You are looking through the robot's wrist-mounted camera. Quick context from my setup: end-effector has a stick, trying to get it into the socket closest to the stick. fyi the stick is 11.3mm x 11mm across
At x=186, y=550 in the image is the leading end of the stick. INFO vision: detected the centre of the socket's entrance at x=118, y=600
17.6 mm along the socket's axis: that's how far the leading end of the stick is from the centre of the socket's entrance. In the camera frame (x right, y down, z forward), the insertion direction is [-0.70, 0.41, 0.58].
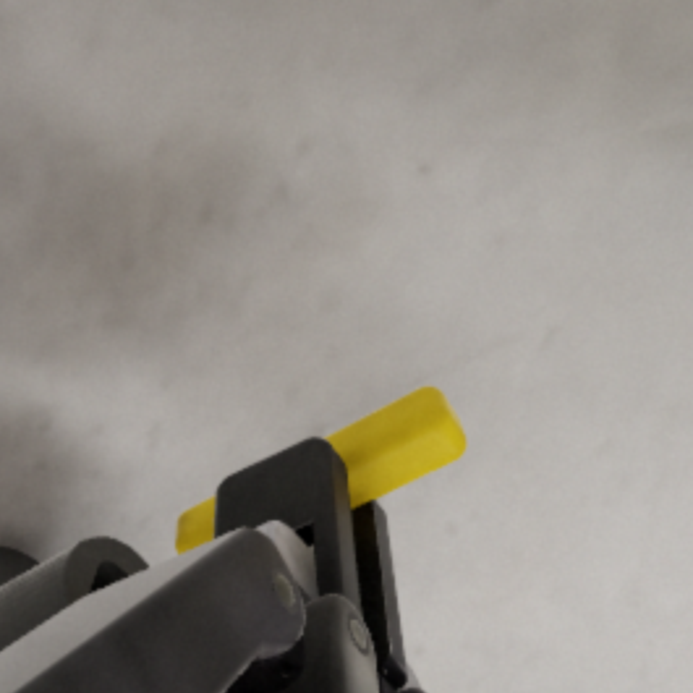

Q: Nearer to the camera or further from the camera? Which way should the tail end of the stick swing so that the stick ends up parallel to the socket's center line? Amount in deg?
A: 14 deg nearer
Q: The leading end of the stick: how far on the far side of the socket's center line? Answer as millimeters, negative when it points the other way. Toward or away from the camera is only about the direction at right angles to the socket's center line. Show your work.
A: Leading end at x=186, y=550, socket at x=118, y=600
Gap along the axis ≈ 17.6 mm
Pushed straight in, it lands at x=120, y=584
Its miss has a component of 9.0 px further from the camera
Scale that way ≈ 3.53 px/mm
Offset = 9.0 / 3.53 = 2.5 mm
Final answer: 2.5
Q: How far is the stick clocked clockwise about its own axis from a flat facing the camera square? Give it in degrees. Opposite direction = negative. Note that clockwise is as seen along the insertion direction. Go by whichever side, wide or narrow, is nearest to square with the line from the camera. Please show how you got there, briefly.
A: Across its leading end, its midline runs from x=170, y=532 to x=202, y=568
Square to the camera, that would run from x=173, y=525 to x=199, y=576
So it's rolled about 35° anticlockwise
Final answer: -35
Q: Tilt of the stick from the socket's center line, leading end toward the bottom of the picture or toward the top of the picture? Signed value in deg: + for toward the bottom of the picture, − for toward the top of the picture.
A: 0
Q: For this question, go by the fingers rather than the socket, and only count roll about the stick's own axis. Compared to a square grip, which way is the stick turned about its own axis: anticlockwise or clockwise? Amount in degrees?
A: 3 deg clockwise
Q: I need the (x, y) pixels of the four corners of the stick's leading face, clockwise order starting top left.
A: x=171, y=514, x=203, y=549, x=202, y=588, x=169, y=552
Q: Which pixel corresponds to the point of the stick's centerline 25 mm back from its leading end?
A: x=306, y=490
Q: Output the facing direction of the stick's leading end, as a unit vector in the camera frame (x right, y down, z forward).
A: [-0.82, 0.45, 0.36]
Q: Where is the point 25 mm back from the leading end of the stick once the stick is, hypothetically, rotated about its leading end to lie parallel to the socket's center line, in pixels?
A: x=293, y=496
